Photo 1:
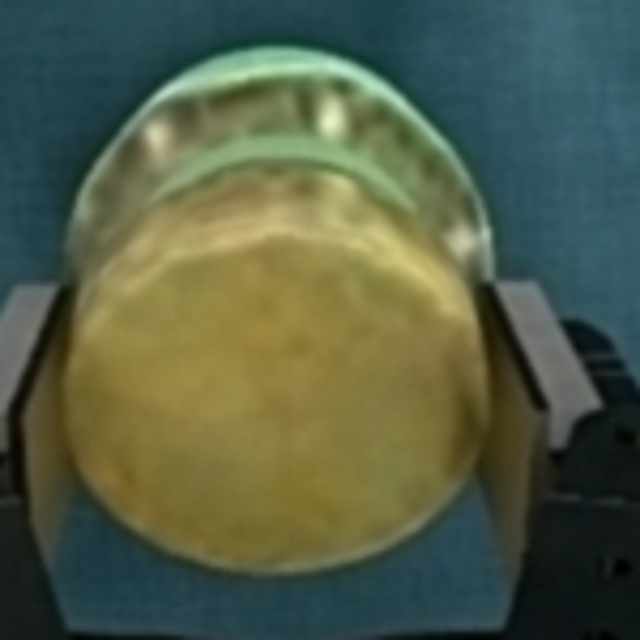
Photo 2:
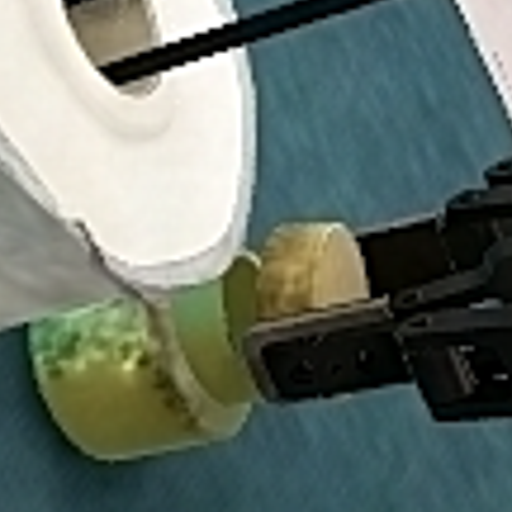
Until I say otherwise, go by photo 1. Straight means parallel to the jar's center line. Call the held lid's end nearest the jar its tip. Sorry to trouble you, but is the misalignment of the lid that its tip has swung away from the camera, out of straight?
No
